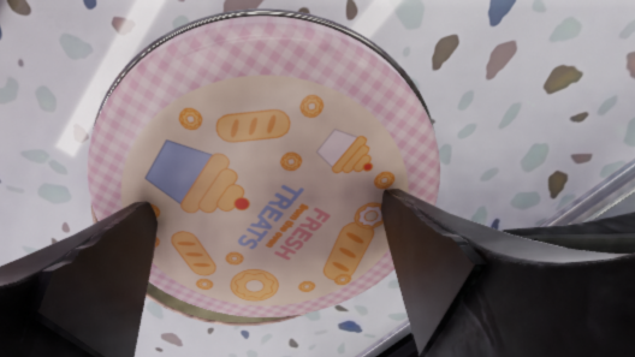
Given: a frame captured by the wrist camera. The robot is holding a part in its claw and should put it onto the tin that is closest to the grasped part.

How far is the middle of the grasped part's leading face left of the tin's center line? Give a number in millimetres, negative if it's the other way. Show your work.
Leading end at (266, 191), tin at (239, 229)
Gap along the axis ≈ 7.7 mm
Pushed straight on, it lands at (266, 182)
Its miss has a component of 24.2 px right
Scale that way ≈ 2.24 px/mm
Offset = 24.2 / 2.24 = 10.8 mm
=> -10.8
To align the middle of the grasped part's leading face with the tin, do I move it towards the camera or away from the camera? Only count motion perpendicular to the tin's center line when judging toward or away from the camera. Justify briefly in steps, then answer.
Leading end at (266, 191), tin at (239, 229)
Gap along the axis ≈ 7.7 mm
Pushed straight on, it lands at (266, 182)
Its miss has a component of 48.6 px towards the camera
Scale that way ≈ 1.88 px/mm
Offset = 48.6 / 1.88 = 25.9 mm
=> away
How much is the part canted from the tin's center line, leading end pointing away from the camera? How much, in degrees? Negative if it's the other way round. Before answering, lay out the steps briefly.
If it were straight, the part would be seen about 30° from end-on
It's seen about 35° from end-on
Its tail end leans 35 - 30 = 5° away from the camera, so its leading end points towards the camera
=> -5
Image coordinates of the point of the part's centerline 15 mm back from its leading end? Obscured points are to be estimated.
(266, 213)
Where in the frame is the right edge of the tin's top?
(380, 237)
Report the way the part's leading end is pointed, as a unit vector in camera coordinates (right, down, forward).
[-0.03, -0.62, 0.78]
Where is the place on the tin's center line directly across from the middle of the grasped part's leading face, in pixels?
(238, 239)
